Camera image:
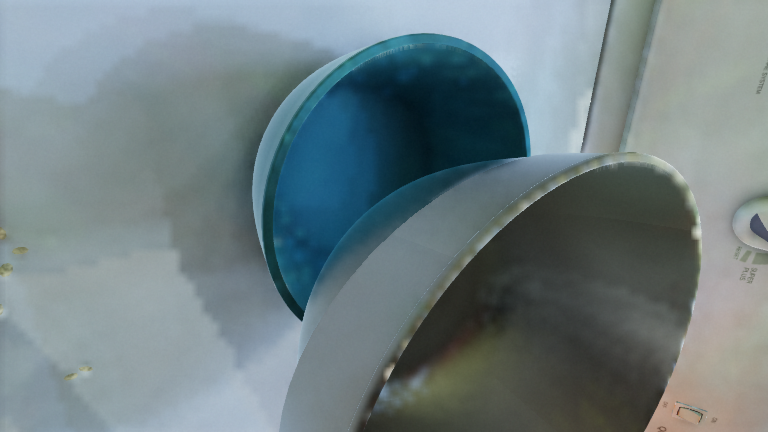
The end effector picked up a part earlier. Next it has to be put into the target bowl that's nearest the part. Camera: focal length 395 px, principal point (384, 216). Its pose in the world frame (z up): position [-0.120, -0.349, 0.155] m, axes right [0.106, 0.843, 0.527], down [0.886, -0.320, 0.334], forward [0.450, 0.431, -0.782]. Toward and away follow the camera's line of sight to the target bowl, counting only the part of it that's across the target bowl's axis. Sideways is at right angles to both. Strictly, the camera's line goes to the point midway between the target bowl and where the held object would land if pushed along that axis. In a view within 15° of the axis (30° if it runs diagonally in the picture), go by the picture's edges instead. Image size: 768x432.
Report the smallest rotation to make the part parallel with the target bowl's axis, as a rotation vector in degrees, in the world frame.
[0, 3, 0]
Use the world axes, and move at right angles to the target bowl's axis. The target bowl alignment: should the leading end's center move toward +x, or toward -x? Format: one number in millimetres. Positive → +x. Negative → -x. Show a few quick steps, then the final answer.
Move toward the bottom of the picture ≈ -27.6 mm, along [0.67, -0.75, 0.00]
Move further from the camera ≈ -4.3 mm, along [0.75, 0.67, 0.00]
x: -27.6 × 0.67 + -4.3 × 0.75 = -21.7 mm
Final answer: -21.7
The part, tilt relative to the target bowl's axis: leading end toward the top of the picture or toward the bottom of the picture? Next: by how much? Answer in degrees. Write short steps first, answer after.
Leading end at (410, 292)
50 mm back along its center line: (527, 381)
If it were straight, that would be at (526, 390)
The difference has a component of 7.8 px toward the top of the picture
At about 4.07 px/mm, that's 7.8 / 4.07 = 1.9 mm
Its tail end leans asin(1.9 / 50) = 2° that way, so its leading end points toward the bottom of the picture
Final answer: down, 2 degrees
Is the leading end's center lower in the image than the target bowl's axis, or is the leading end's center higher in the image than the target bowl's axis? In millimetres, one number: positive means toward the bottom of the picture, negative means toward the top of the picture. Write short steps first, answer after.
Leading end at (410, 292), target bowl at (422, 207)
Gap along the axis ≈ 14.6 mm
Pushed straight in, it lands at (387, 273)
Its miss has a component of 74.1 px toward the bottom of the picture
Scale that way ≈ 2.68 px/mm
Offset = 74.1 / 2.68 = 27.6 mm
Final answer: 27.6
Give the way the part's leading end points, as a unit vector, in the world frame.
[0.06, 0.00, -1.00]
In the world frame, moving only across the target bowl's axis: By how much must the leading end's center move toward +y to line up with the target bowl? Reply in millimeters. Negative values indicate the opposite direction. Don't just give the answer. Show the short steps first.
Move toward the bottom of the picture ≈ -27.6 mm, along [0.67, -0.75, 0.00]
Move further from the camera ≈ -4.3 mm, along [0.75, 0.67, 0.00]
y: -27.6 × -0.75 + -4.3 × 0.67 = 17.8 mm
Final answer: 17.8
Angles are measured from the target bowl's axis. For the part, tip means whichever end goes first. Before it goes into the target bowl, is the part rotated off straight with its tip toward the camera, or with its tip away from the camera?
It's rotated with its tip away from the camera.
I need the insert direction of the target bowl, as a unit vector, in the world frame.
[0.00, 0.00, -1.00]
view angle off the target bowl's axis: 43 degrees
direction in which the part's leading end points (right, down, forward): [-0.52, -0.28, 0.80]
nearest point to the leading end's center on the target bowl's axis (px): (447, 221)
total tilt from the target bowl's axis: 3 degrees
